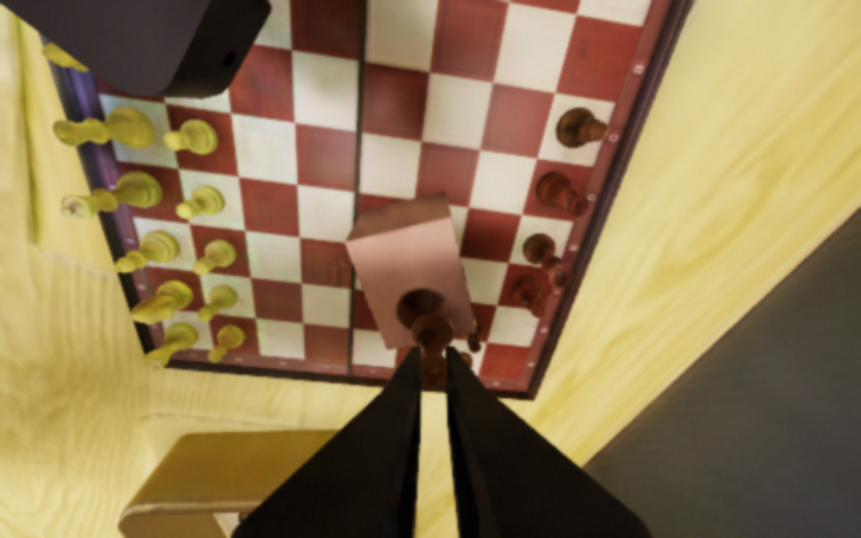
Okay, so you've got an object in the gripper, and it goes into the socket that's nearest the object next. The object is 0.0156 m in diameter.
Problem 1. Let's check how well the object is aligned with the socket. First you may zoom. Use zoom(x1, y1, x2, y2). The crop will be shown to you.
zoom(360, 240, 530, 410)
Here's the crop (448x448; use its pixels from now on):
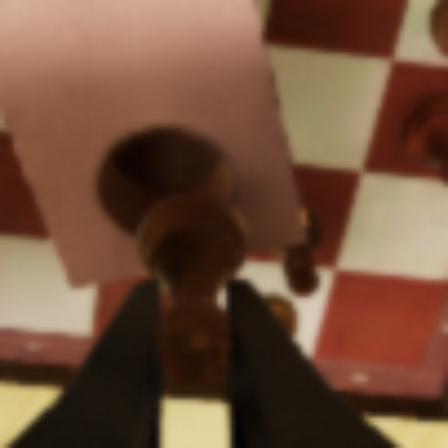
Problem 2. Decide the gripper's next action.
Shift the object 4 mm to the left and 3 mm toward the viewer. Then guide it straight in.
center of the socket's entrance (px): [165, 187]
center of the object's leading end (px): [192, 235]
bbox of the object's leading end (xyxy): [139, 190, 245, 278]
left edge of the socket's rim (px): [96, 187]
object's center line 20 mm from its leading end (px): [194, 332]
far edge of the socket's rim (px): [165, 242]
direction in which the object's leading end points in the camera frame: [-0.01, -0.43, 0.90]
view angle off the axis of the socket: 34.0°
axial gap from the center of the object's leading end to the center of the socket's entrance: 8 mm
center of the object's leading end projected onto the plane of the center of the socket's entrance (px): [191, 201]
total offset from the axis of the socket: 5 mm
